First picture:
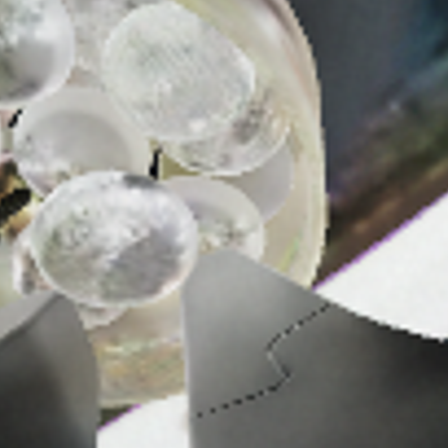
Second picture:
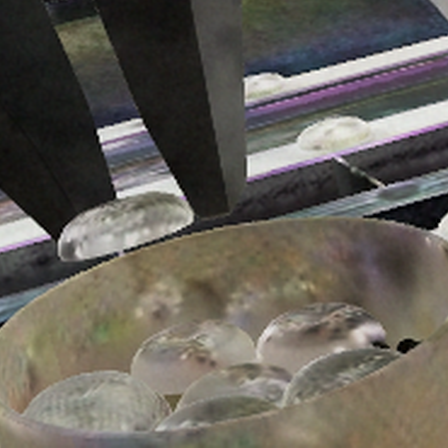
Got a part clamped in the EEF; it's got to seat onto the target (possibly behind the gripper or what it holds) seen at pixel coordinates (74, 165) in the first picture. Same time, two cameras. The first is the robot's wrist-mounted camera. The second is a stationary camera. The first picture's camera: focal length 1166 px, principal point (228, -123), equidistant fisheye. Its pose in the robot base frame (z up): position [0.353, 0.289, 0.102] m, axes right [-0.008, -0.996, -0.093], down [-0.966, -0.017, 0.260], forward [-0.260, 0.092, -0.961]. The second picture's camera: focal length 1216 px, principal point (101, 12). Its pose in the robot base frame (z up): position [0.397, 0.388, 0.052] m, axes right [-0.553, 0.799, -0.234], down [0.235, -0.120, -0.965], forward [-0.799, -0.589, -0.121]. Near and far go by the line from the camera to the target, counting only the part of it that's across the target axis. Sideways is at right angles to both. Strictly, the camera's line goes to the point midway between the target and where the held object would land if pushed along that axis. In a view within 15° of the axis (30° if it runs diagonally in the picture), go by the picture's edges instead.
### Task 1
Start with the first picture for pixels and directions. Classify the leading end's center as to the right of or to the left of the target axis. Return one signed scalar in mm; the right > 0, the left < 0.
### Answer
6.2
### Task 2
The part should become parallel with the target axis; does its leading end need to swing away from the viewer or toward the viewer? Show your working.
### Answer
Leading end at (114, 235)
10 mm back along its center line: (113, 307)
If it were straight, that would be at (93, 296)
The difference has a component of 4.7 px away from the viewer
At about 8.99 px/mm, that's 4.7 / 8.99 = 0.5 mm
Its tail end leans asin(0.5 / 10) = 3° that way, so its leading end points toward the viewer
Answer: away
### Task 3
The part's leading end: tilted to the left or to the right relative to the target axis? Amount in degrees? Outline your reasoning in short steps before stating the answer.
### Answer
Leading end at (114, 235)
10 mm back along its center line: (113, 307)
If it were straight, that would be at (93, 296)
The difference has a component of 22.3 px to the right
At about 11.62 px/mm, that's 22.3 / 11.62 = 1.9 mm
Its tail end leans asin(1.9 / 10) = 11° that way, so its leading end points to the left
Answer: left, 11°
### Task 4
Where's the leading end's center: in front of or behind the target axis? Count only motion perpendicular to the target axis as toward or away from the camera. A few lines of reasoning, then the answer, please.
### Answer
The first picture: leading end at (114, 235), target at (74, 165)
The second picture: leading end at (128, 239), target at (236, 380)
Let g be the gap along the axis, d the offset away from the first picture's camera, and s the offset to the right in the first picture
s ≈ 6.2 mm
In the first picture it looks 4.6 mm out along the axis: 0.53 g + 0.85 d - 0.04 s = 4.6
In the second picture it looks 17.1 mm out along the axis: 0.91 g + 0.24 d + 0.34 s = 17.1
Solving: g = 17.9 mm, d = -5.5 mm
Answer: in front
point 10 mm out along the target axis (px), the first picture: (54, 212)
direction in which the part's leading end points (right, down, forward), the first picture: [-0.07, -0.37, 0.93]
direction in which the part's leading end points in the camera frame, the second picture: [0.29, 0.95, -0.07]
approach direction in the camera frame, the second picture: [0.23, 0.96, 0.12]
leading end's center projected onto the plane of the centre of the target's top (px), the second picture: (164, 388)
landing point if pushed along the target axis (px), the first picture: (144, 146)
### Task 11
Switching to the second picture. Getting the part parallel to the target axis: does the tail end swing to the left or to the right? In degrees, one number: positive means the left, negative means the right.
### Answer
-3
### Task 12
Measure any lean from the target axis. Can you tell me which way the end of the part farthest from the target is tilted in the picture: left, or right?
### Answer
Left
